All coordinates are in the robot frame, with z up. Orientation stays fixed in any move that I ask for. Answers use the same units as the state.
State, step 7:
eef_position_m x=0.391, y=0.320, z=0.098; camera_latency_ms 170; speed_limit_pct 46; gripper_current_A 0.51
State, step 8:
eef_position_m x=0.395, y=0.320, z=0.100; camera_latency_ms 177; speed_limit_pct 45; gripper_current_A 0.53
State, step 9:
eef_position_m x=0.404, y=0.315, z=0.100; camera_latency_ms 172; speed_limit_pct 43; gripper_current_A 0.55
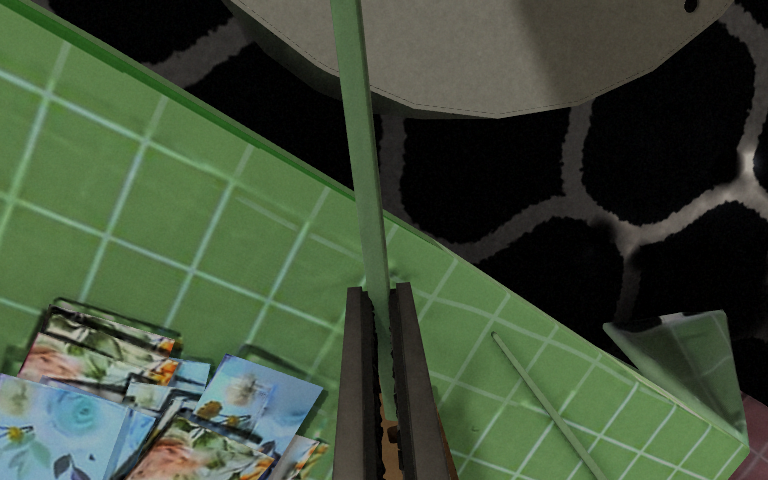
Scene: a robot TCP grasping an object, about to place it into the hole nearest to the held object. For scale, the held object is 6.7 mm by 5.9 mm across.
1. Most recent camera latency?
172 ms

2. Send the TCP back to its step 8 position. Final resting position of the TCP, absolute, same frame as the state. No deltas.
x=0.395, y=0.320, z=0.100
